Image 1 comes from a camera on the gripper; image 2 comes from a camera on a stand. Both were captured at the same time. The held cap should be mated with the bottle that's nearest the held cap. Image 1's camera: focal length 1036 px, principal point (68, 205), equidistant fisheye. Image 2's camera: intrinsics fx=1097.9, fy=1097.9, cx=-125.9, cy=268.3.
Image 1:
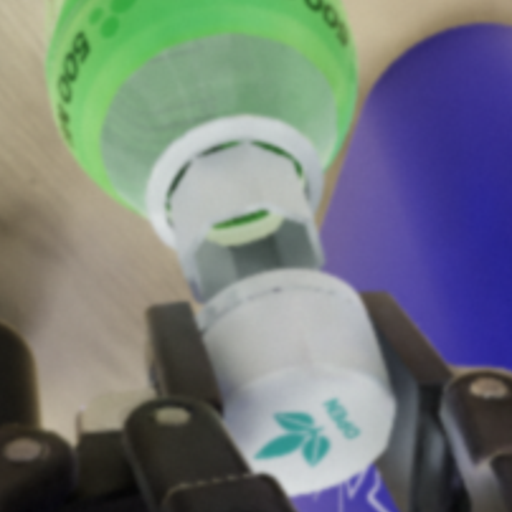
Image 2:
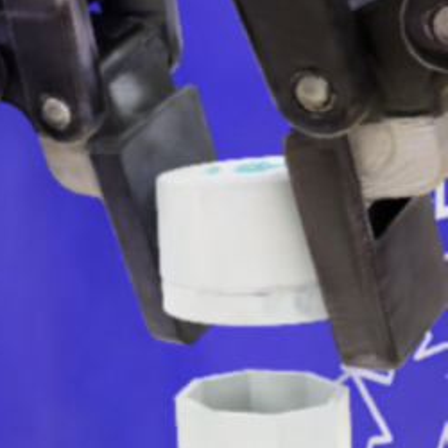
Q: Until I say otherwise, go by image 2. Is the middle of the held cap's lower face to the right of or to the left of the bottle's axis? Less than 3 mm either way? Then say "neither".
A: neither
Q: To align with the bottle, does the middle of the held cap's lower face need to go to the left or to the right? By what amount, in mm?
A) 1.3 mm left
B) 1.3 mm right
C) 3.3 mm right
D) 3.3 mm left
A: A
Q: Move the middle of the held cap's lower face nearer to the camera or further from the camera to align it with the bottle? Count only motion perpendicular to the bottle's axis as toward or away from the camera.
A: nearer
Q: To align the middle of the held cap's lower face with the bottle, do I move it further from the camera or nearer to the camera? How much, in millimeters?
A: nearer, 6.0 mm
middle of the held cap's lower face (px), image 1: (276, 338)
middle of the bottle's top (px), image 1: (253, 262)
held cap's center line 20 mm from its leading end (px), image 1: (300, 433)
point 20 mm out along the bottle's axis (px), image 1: (275, 348)
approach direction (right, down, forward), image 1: [-0.03, -0.60, 0.80]
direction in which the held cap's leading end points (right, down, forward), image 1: [-0.03, -0.60, 0.80]
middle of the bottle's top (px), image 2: (260, 392)
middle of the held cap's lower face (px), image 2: (265, 303)
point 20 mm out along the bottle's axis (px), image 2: (253, 259)
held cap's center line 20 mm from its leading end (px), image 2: (257, 171)
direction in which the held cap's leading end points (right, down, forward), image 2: [0.12, 0.98, 0.16]
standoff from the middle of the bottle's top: 12.1 mm
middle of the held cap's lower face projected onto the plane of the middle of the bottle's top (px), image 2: (269, 380)
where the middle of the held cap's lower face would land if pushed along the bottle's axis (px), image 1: (263, 288)
